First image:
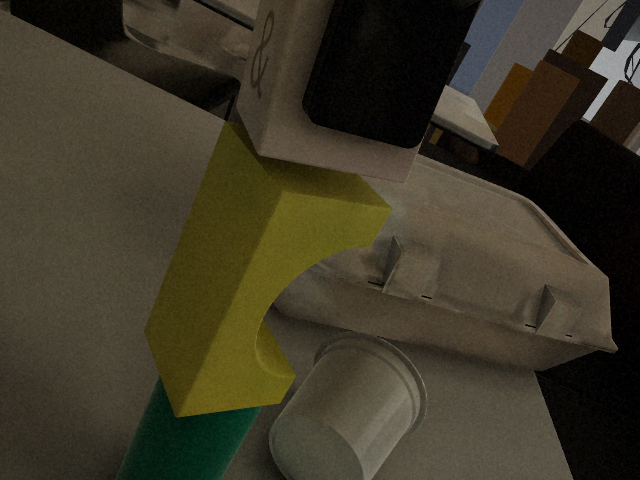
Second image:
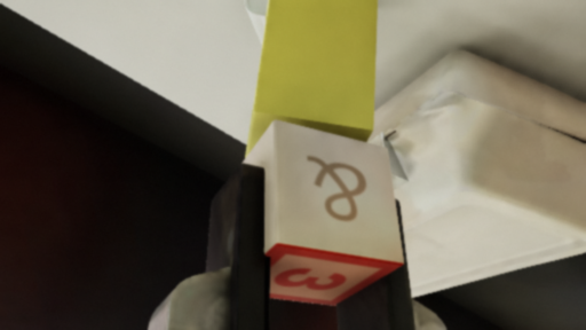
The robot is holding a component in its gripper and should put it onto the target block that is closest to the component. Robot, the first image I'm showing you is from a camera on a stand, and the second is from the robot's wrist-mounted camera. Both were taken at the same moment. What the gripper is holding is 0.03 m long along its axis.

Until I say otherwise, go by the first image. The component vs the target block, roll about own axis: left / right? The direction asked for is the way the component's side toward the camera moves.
Left
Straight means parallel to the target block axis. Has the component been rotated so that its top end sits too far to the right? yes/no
no
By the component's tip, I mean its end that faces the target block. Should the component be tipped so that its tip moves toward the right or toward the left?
Its tip should move toward the left.
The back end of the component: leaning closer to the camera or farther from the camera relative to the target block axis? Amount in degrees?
1° farther
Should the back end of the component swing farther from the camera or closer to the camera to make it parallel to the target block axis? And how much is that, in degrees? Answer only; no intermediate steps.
1° closer
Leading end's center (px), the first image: (315, 144)
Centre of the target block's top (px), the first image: (308, 164)
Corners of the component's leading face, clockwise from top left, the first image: (234, 108), (357, 135), (406, 185), (256, 156)
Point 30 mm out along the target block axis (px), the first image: (375, 25)
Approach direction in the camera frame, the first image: [-0.42, 0.80, 0.42]
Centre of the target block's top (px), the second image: (304, 149)
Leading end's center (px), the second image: (304, 164)
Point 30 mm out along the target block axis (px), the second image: (293, 263)
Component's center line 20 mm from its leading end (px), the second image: (308, 238)
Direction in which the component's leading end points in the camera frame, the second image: [-0.03, -0.85, 0.52]
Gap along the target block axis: 0.0044 m
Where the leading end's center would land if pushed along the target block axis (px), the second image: (306, 148)
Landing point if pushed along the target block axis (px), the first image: (306, 162)
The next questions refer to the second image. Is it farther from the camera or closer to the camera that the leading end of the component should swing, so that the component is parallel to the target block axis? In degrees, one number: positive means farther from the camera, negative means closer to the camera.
-5
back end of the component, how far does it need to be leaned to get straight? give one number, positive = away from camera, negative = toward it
+5°
